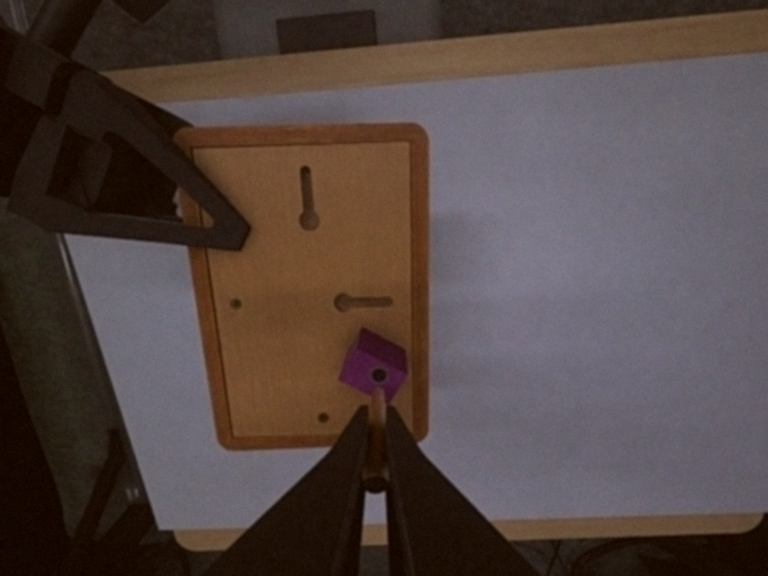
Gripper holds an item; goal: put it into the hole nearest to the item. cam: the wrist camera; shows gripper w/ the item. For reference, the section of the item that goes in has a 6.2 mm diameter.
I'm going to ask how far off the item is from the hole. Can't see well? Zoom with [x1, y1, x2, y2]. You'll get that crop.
[340, 360, 440, 460]
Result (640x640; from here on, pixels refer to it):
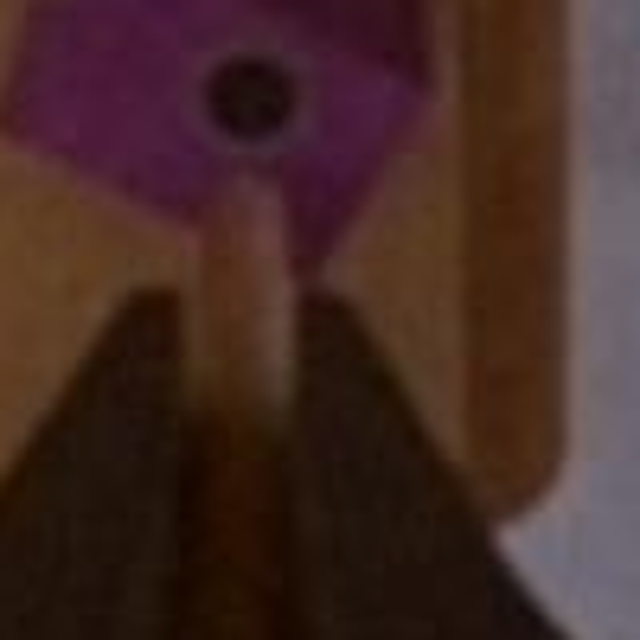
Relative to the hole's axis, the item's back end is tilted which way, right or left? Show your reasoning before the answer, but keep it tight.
Leading end at (242, 208)
30 mm back along its center line: (231, 597)
If it were straight, that would be at (217, 556)
The difference has a component of 17.5 px right
At about 20.04 px/mm, that's 17.5 / 20.04 = 0.9 mm
Its back end leans asin(0.9 / 30) = 2° that way, so its leading end points left
Final answer: right
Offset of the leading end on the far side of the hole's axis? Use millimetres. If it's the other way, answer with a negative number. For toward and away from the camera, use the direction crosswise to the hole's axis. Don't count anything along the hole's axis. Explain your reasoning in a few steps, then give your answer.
Leading end at (242, 208), hole at (250, 98)
Gap along the axis ≈ 10.3 mm
Pushed straight in, it lands at (248, 124)
Its miss has a component of 25.7 px away from the camera
Scale that way ≈ 12.87 px/mm
Offset = 25.7 / 12.87 = 2.0 mm
Final answer: 2.0
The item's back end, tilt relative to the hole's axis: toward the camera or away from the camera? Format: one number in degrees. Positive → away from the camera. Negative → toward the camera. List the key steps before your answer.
Leading end at (242, 208)
30 mm back along its center line: (231, 597)
If it were straight, that would be at (217, 556)
The difference has a component of 41.9 px away from the camera
At about 16.88 px/mm, that's 41.9 / 16.88 = 2.5 mm
Its back end leans asin(2.5 / 30) = 5° that way, so its leading end points toward the camera
Final answer: 5
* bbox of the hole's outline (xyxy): [200, 53, 300, 143]
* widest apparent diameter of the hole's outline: 100 px
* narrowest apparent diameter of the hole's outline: 90 px
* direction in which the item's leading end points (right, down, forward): [0.00, -0.32, 0.95]
